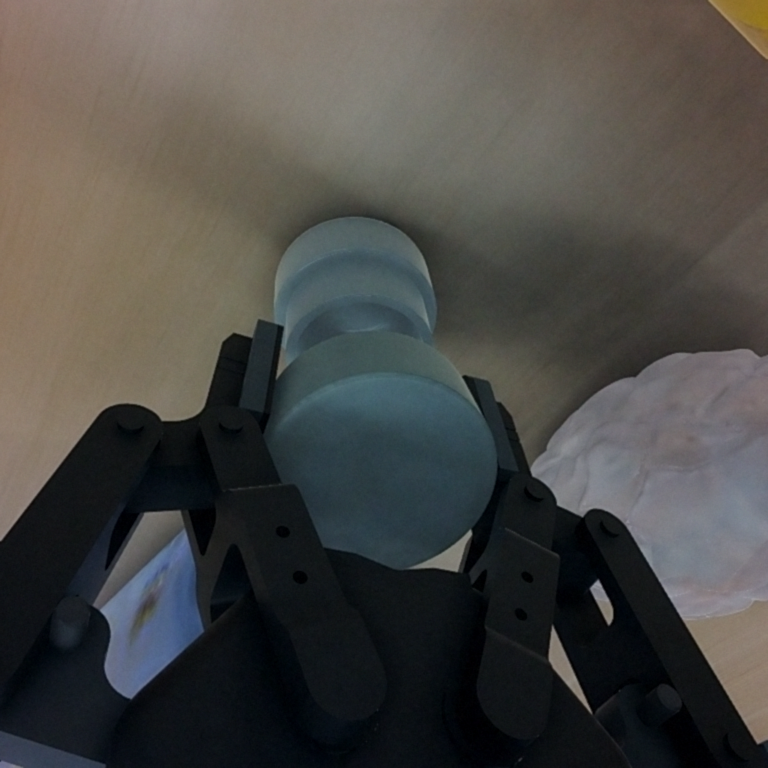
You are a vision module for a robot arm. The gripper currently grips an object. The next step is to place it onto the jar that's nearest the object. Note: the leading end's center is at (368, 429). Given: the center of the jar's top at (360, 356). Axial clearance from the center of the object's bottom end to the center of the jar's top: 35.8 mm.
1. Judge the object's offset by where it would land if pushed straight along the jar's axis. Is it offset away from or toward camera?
Toward
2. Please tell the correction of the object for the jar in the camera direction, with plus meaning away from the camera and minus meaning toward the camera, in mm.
+5 mm
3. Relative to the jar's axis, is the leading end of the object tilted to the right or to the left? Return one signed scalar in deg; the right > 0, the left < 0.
-3
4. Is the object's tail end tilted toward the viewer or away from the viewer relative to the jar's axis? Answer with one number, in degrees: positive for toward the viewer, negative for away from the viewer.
+14
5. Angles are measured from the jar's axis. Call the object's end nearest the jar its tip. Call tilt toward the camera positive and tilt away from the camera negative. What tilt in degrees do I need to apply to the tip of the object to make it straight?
+14°
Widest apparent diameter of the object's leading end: 213 px
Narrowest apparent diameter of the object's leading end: 182 px
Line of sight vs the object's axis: 31 degrees
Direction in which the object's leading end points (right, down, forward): [-0.13, -0.45, 0.88]
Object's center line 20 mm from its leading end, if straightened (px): (375, 491)
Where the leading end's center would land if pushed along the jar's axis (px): (358, 342)
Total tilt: 14 degrees
